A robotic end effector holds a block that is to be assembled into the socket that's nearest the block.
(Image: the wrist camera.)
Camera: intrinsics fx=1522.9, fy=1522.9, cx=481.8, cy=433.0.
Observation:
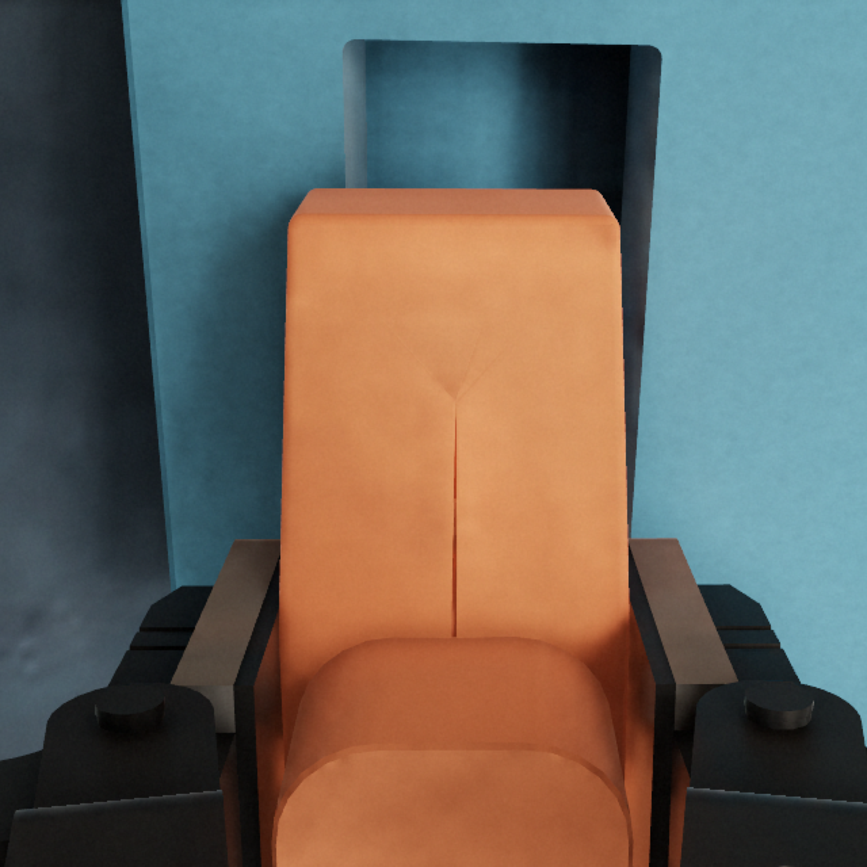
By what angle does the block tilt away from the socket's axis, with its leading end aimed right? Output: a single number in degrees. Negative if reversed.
0
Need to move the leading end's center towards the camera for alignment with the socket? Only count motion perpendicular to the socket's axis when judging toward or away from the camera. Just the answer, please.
Yes
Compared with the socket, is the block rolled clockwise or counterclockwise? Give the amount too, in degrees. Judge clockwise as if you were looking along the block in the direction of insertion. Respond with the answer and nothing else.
1° counterclockwise
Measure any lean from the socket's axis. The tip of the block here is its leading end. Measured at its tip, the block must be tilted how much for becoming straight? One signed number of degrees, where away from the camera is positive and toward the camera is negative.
-8°
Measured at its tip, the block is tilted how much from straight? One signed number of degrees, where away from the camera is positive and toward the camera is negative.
+8°
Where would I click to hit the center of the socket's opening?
[496, 338]
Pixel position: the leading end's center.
[456, 477]
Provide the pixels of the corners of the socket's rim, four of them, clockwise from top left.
[341, 39], [663, 44], [627, 591], [355, 588]
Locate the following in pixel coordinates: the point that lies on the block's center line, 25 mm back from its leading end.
[454, 562]
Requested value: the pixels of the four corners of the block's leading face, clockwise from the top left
[305, 187], [604, 187], [590, 735], [323, 736]
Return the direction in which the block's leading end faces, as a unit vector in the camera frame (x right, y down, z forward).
[-0.01, -0.29, 0.96]
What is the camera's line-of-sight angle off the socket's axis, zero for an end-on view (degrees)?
22
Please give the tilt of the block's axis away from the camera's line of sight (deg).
19
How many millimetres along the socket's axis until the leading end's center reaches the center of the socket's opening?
8.8 mm
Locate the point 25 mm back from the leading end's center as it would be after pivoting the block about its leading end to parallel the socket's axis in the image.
[452, 596]
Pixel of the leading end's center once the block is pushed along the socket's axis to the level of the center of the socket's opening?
[457, 442]
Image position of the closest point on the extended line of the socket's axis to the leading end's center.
[497, 369]
